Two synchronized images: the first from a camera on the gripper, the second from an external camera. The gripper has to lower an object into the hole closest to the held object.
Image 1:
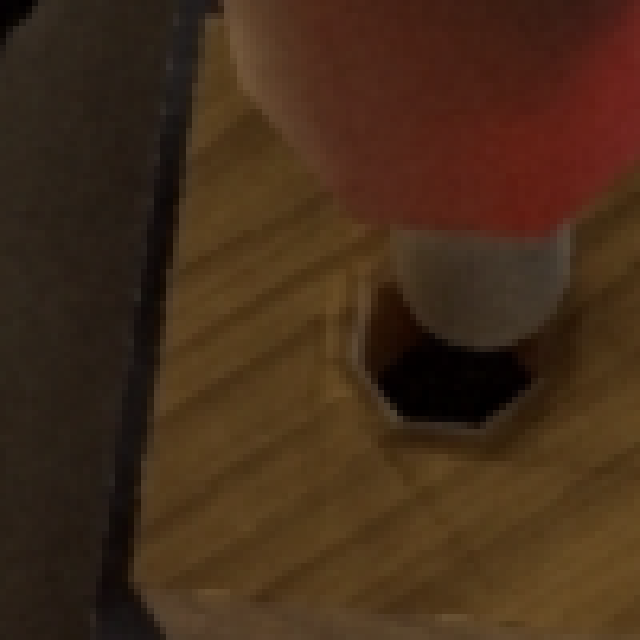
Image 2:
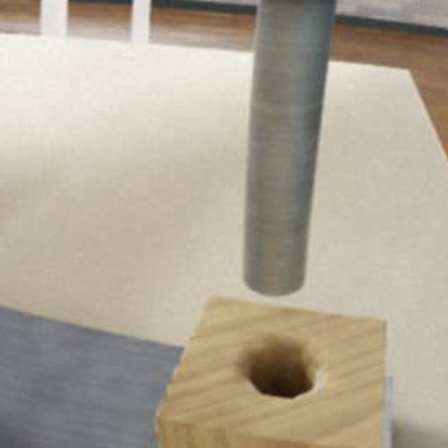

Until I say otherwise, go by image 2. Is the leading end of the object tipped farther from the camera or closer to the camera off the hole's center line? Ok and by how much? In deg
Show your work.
If it were straight, the object would be seen about 57° from end-on
It's seen about 53° from end-on
Its upper end leans 57 - 53 = 4° closer to the camera, so its leading end points farther from the camera
=> 4° farther
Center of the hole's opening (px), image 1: [451, 320]
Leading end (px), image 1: [483, 265]
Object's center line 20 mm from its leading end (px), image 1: [478, 154]
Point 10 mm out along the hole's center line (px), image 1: [449, 285]
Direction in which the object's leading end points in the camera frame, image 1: [-0.01, 0.44, 0.90]
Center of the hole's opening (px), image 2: [282, 364]
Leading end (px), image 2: [273, 280]
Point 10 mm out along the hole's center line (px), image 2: [285, 310]
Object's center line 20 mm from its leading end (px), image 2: [282, 143]
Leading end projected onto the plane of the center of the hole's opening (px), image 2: [270, 364]
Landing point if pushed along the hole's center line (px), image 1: [484, 318]

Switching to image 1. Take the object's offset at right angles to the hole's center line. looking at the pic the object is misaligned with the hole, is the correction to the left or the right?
to the left
